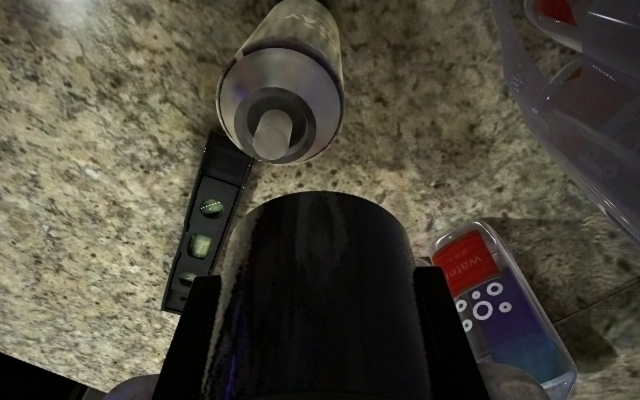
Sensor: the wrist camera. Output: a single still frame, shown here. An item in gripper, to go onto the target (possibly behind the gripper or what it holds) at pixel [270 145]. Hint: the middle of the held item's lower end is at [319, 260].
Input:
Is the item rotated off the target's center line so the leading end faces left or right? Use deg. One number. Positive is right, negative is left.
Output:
-1
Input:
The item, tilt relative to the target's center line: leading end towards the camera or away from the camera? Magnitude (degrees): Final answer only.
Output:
towards, 6 degrees
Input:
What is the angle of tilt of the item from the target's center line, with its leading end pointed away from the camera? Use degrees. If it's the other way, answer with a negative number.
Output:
-6
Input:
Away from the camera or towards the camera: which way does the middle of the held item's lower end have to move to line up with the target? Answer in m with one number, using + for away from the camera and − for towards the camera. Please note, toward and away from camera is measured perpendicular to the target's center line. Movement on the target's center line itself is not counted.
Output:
-0.017
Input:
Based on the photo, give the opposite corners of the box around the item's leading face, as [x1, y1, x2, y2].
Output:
[227, 190, 410, 311]
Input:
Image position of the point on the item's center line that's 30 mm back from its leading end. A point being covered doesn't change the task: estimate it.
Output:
[319, 362]
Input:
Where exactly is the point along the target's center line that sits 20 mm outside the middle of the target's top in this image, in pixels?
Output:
[262, 176]
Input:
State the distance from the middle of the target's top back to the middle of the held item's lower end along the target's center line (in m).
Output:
0.034 m
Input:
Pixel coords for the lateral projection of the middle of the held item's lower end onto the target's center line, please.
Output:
[254, 204]
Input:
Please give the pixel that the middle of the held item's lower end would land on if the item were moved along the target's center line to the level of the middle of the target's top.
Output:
[320, 194]
